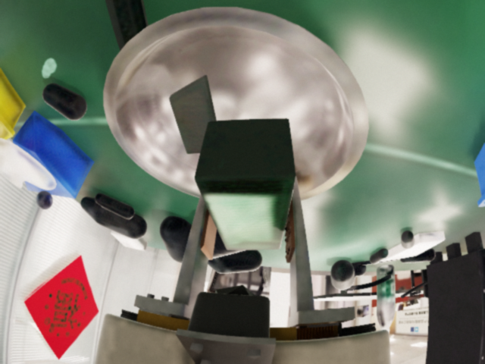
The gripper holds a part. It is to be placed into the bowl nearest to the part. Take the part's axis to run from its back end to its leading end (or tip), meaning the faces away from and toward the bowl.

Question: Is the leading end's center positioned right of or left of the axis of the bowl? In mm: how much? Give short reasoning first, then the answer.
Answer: Leading end at (252, 173), bowl at (227, 147)
Gap along the axis ≈ 10.6 mm
Pushed straight in, it lands at (253, 162)
Its miss has a component of 28.5 px right
Scale that way ≈ 1.38 px/mm
Offset = 28.5 / 1.38 = 20.7 mm
So: Right, 20.7 mm
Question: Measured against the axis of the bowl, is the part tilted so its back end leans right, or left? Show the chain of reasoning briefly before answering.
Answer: Leading end at (252, 173)
30 mm back along its center line: (250, 210)
If it were straight, that would be at (247, 211)
The difference has a component of 3.0 px right
At about 1.53 px/mm, that's 3.0 / 1.53 = 2.0 mm
Its back end leans asin(2.0 / 30) = 4° that way, so its leading end points left
So: Right
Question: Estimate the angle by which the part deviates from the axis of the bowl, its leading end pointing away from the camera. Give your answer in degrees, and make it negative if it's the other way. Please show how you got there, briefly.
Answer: If it were straight, the part would be seen about 56° from end-on
It's seen about 53° from end-on
Its back end leans 56 - 53 = 3° towards the camera, so its leading end points away from the camera
So: 3
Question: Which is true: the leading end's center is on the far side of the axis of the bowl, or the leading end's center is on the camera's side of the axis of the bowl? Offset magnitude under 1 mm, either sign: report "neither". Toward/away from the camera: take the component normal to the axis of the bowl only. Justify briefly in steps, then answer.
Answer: Leading end at (252, 173), bowl at (227, 147)
Gap along the axis ≈ 10.6 mm
Pushed straight in, it lands at (253, 162)
Its miss has a component of 9.9 px away from the camera
Scale that way ≈ 0.85 px/mm
Offset = 9.9 / 0.85 = 11.6 mm
So: Far side
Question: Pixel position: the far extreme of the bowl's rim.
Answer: (222, 200)
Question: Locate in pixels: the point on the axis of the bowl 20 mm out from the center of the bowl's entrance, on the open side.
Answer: (222, 170)
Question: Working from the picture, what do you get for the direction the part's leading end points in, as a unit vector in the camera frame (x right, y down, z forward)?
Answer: [0.06, -0.82, 0.57]
